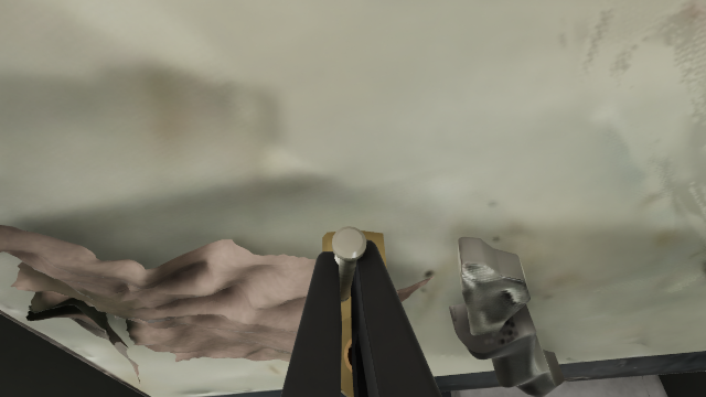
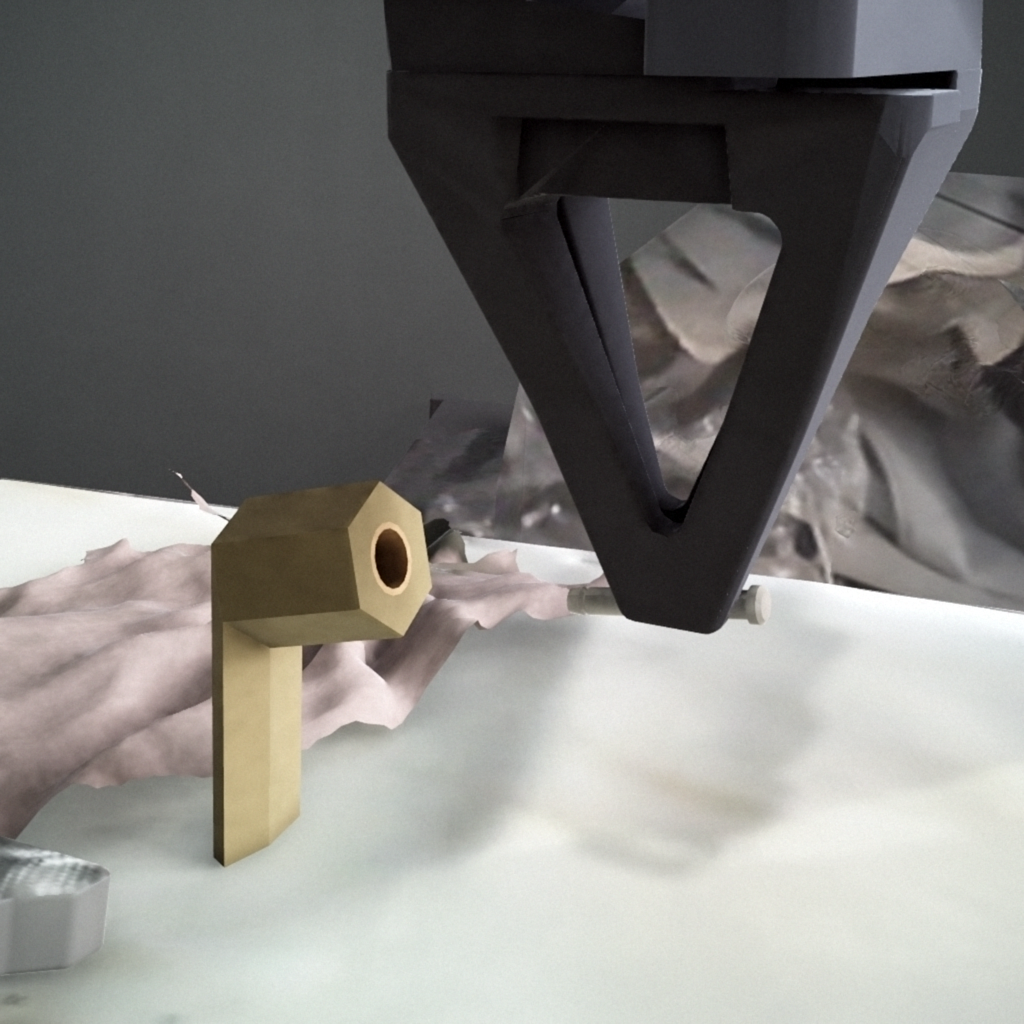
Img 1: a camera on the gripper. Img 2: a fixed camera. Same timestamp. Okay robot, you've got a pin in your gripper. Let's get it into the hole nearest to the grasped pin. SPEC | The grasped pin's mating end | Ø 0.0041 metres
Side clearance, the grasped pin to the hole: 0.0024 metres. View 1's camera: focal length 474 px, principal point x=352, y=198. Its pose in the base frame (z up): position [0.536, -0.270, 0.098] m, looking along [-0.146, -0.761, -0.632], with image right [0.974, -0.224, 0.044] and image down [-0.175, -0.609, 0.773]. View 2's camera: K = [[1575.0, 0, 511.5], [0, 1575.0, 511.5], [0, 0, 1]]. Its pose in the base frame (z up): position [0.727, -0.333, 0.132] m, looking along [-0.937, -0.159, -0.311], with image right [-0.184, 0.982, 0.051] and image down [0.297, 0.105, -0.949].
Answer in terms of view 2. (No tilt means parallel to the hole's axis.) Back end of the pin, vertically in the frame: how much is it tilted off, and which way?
6°, down
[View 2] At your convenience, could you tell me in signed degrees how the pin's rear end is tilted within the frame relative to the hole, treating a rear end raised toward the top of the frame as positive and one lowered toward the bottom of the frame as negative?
-6°
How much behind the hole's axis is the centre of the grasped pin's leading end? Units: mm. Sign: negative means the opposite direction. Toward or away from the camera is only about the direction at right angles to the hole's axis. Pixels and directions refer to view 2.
9
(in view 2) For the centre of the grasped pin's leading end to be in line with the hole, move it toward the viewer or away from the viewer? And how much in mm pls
9 mm toward
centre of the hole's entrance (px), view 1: x=365, y=354
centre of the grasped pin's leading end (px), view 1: x=340, y=294
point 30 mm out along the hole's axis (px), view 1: x=377, y=343
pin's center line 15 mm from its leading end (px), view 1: x=344, y=271
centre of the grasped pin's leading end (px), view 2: x=572, y=600
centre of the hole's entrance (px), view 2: x=391, y=558
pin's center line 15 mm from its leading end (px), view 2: x=667, y=602
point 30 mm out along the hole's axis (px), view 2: x=572, y=538
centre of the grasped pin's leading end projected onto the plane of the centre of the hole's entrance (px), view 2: x=429, y=613
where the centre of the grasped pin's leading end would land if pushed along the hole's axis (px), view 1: x=338, y=312
